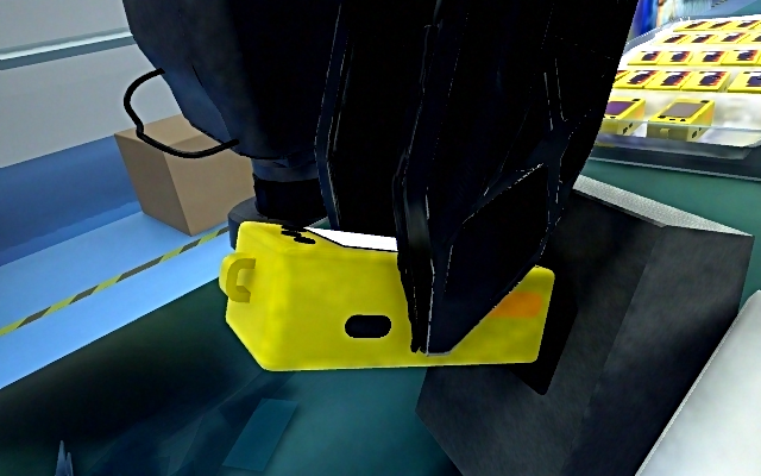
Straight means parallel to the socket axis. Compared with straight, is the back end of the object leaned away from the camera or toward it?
Toward the camera

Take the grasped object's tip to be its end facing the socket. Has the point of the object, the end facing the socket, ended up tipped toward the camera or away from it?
Away from it

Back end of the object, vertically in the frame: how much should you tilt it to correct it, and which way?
2°, down

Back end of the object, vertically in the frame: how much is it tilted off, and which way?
2°, up

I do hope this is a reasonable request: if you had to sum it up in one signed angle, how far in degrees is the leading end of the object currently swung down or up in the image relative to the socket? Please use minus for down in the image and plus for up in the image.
-2°

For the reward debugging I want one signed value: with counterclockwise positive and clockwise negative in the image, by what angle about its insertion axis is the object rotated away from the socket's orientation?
11°

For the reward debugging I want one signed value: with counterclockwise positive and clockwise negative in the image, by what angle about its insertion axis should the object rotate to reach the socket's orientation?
-11°

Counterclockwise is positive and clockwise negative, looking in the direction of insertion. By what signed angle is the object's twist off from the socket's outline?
+11°

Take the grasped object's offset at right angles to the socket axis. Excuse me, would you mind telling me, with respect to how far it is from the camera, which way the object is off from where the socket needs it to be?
Too near the camera

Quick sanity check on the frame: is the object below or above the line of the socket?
Above

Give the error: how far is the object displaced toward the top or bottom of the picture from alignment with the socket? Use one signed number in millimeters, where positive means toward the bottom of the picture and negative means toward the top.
-4 mm

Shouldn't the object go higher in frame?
No

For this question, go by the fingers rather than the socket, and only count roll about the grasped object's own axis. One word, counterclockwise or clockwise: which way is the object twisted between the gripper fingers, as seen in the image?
counterclockwise

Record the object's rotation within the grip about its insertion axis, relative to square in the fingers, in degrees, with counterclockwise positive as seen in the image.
+7°

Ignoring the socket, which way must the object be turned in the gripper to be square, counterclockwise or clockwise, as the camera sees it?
It must be turned clockwise in the gripper.
